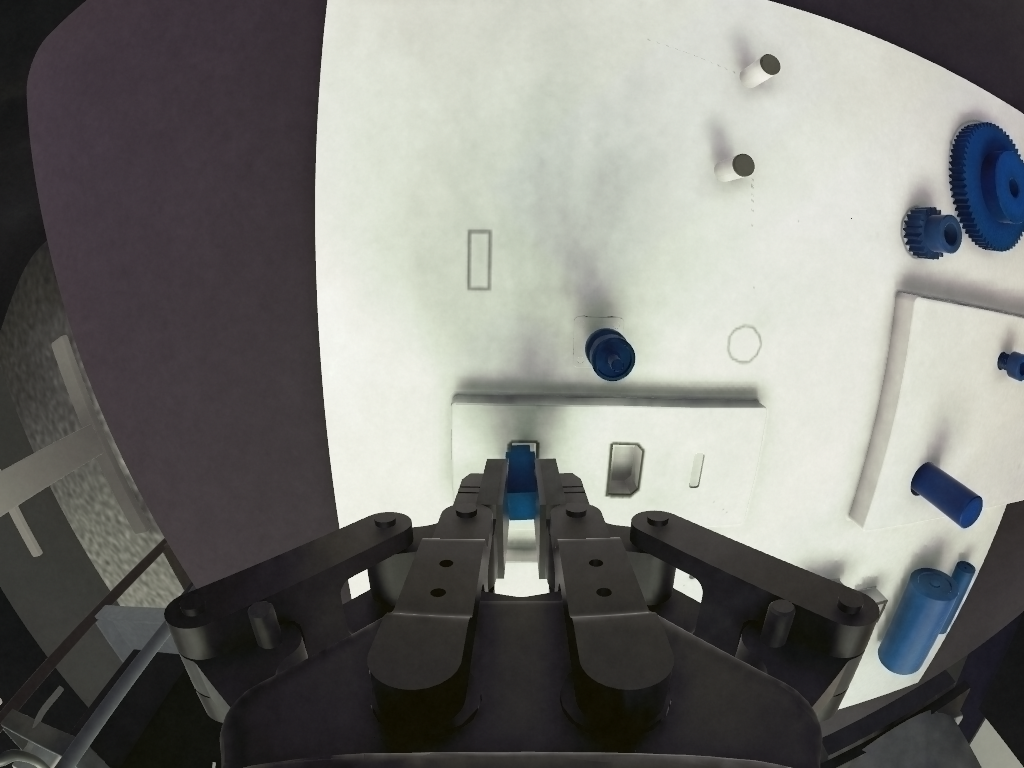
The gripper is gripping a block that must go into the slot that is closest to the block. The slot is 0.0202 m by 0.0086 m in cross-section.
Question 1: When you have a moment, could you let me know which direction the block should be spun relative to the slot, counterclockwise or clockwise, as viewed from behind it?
Clockwise
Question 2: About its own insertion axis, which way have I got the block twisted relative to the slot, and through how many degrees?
Counterclockwise, through 5.7 degrees.
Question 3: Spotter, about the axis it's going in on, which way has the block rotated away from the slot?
Counterclockwise
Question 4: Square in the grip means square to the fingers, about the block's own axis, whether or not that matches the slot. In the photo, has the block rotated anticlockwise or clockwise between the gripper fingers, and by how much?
It has rotated 4.2° anticlockwise between the fingers.
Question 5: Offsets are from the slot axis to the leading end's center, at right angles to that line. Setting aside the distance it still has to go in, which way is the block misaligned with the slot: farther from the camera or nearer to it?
Nearer
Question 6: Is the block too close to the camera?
Yes.
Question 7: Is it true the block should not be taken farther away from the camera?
No
